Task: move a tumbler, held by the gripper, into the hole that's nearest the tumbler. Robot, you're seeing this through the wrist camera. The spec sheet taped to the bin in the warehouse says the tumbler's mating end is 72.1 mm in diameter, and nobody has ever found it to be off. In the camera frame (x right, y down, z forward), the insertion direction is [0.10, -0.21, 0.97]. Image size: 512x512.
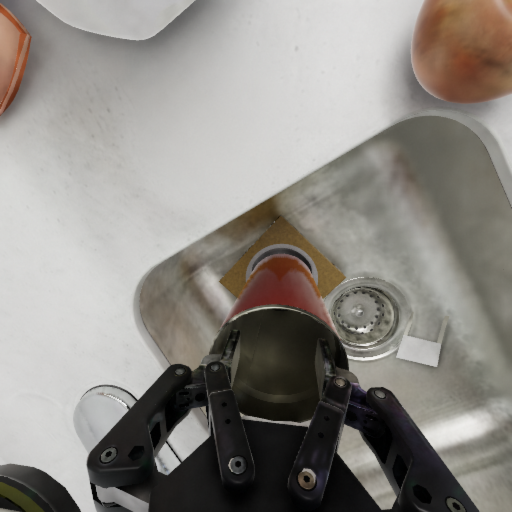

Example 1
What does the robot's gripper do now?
Swing the tumbler's tail end 5 degrees nearer to the camera, pivoting on its leading end. Then guide it straight in.
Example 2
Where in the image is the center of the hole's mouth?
(281, 279)
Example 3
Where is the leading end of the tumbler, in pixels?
(281, 282)
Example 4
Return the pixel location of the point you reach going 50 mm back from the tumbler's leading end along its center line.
(280, 303)
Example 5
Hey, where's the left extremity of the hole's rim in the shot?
(249, 278)
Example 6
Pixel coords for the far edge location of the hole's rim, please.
(280, 309)
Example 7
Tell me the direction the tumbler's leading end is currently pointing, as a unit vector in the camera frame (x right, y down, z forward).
[0.11, -0.29, 0.95]
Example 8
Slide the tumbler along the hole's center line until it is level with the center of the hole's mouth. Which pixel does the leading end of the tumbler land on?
(281, 279)
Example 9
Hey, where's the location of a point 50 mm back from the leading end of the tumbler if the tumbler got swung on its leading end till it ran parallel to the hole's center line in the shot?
(281, 299)
